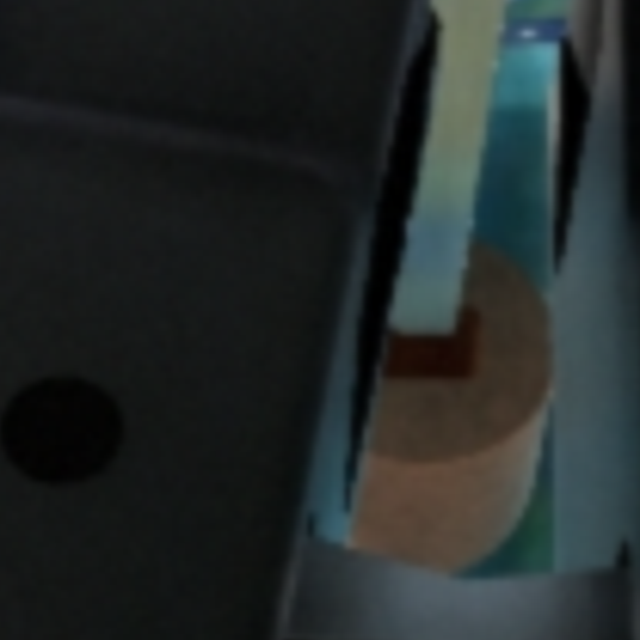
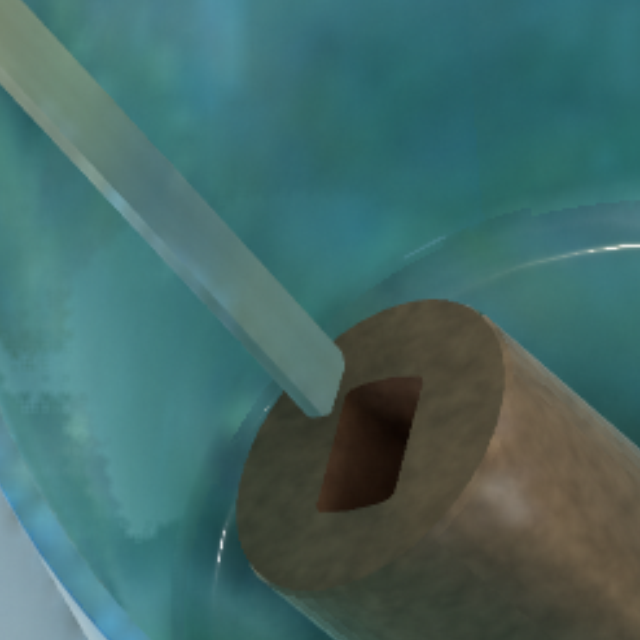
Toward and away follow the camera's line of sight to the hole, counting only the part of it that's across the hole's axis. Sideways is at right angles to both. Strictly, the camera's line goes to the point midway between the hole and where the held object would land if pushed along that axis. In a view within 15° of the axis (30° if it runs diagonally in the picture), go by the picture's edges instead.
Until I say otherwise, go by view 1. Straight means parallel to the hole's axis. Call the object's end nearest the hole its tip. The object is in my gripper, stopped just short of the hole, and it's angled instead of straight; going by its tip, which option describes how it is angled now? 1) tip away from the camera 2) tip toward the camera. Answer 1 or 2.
1

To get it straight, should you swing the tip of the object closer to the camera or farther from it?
closer

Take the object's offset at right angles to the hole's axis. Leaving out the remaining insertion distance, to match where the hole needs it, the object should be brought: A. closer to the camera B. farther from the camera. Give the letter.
B
